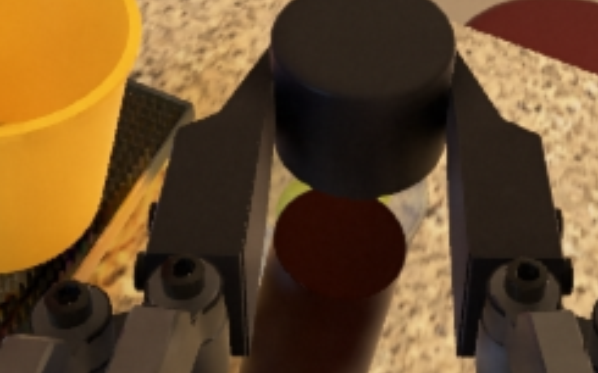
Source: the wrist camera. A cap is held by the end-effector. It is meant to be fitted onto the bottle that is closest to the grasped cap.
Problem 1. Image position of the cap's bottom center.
(360,133)

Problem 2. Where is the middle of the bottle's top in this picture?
(341,238)

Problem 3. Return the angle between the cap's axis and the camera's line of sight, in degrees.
44

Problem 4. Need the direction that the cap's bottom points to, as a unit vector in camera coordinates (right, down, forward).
[-0.06, 0.78, 0.62]

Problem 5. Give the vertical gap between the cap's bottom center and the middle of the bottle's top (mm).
37.3

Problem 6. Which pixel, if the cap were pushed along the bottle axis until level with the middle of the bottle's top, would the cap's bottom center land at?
(327,252)

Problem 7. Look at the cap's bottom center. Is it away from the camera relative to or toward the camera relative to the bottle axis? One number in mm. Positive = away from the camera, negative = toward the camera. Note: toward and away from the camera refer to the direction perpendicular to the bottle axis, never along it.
-4.3

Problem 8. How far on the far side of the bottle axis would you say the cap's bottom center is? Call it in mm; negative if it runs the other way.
-4.3

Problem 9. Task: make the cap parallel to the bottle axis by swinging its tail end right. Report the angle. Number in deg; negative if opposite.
+10

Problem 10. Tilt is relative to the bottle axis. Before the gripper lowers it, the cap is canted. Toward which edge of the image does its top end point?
Left
